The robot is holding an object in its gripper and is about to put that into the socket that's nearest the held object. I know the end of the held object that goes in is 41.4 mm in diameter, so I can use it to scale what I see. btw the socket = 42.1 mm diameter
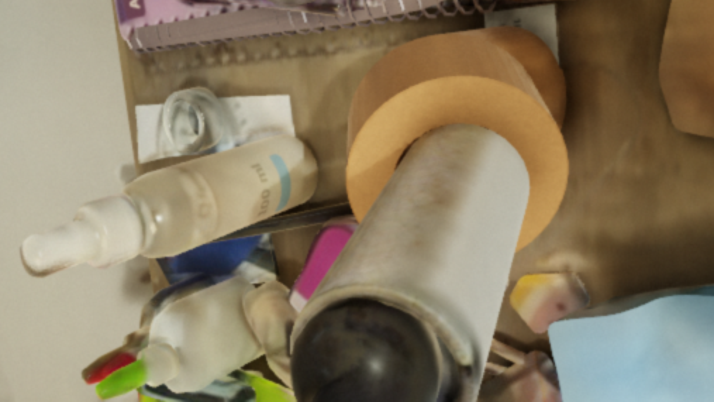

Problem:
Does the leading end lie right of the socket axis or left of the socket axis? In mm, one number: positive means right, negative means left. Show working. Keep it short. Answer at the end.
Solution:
Leading end at (464, 182), socket at (456, 180)
Gap along the axis ≈ 7.9 mm
Pushed straight in, it lands at (461, 170)
Its miss has a component of 6.8 px right
Scale that way ≈ 3.04 px/mm
Offset = 6.8 / 3.04 = 2.2 mm
Answer: 2.2

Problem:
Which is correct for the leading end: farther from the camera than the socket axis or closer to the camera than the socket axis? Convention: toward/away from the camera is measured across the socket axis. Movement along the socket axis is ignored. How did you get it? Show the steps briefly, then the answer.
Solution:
Leading end at (464, 182), socket at (456, 180)
Gap along the axis ≈ 7.9 mm
Pushed straight in, it lands at (461, 170)
Its miss has a component of 8.3 px closer to the camera
Scale that way ≈ 2.63 px/mm
Offset = 8.3 / 2.63 = 3.2 mm
Answer: closer

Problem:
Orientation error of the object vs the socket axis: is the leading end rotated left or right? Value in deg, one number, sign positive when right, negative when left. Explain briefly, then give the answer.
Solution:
Leading end at (464, 182)
50 mm back along its center line: (432, 258)
If it were straight, that would be at (487, 276)
The difference has a component of 49.1 px left
At about 3.84 px/mm, that's 49.1 / 3.84 = 12.8 mm
Its rear end leans asin(12.8 / 50) = 15° that way, so its leading end points right
Answer: 15

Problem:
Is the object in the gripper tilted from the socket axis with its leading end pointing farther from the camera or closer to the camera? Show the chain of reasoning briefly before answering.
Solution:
Leading end at (464, 182)
50 mm back along its center line: (432, 258)
If it were straight, that would be at (487, 276)
The difference has a component of 23.5 px closer to the camera
At about 3.13 px/mm, that's 23.5 / 3.13 = 7.5 mm
Its rear end leans asin(7.5 / 50) = 9° that way, so its leading end points farther from the camera
Answer: farther
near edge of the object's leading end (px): (452, 122)
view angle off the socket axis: 30 degrees
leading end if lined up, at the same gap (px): (459, 192)
